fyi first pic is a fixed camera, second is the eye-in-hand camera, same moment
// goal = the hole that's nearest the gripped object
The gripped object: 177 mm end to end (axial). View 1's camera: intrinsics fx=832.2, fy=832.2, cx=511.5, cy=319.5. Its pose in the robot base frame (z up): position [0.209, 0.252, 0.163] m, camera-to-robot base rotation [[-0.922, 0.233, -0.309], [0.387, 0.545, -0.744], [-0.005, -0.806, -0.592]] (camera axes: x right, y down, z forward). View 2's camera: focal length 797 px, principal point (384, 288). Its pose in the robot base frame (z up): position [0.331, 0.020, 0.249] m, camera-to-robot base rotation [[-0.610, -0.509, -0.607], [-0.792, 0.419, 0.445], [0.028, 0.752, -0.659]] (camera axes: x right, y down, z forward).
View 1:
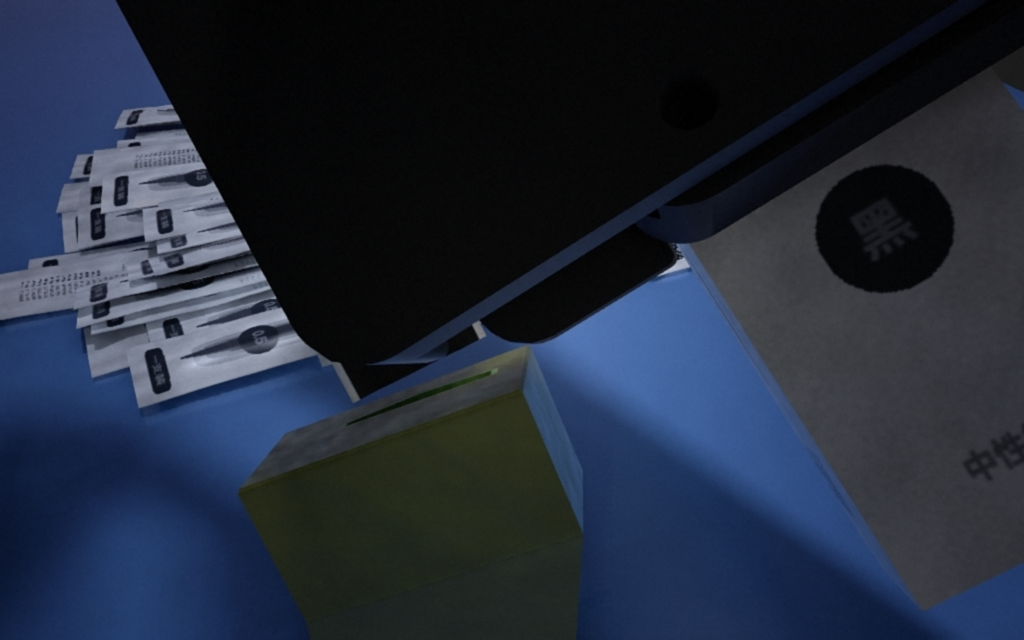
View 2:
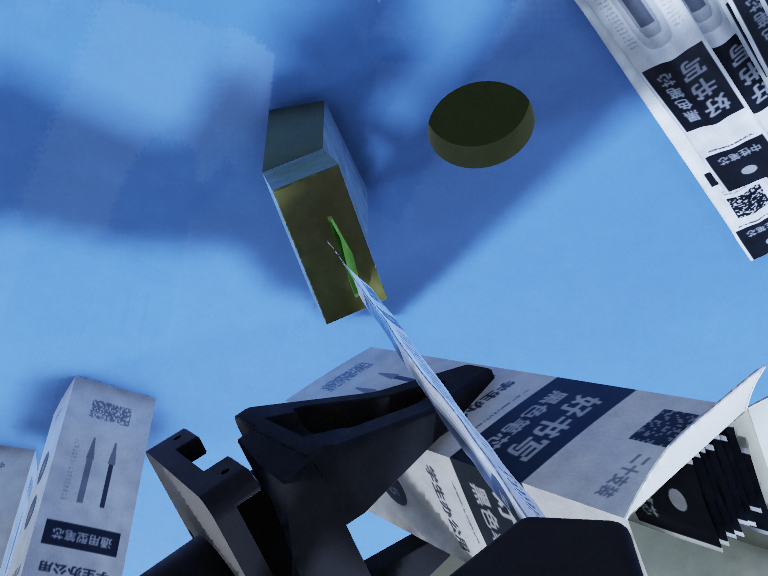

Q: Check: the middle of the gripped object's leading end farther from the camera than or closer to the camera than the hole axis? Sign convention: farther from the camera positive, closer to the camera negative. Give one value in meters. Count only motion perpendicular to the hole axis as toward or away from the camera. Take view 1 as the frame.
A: -0.0025
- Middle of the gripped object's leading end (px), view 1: (420, 369)
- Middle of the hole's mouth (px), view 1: (418, 397)
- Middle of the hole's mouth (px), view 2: (347, 256)
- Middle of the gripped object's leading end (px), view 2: (348, 270)
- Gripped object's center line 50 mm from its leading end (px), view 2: (385, 321)
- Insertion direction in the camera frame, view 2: [-0.26, -0.35, 0.90]
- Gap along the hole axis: 0.0051 m
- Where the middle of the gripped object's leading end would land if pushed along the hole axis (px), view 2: (345, 265)
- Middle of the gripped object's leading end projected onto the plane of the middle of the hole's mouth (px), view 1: (431, 395)
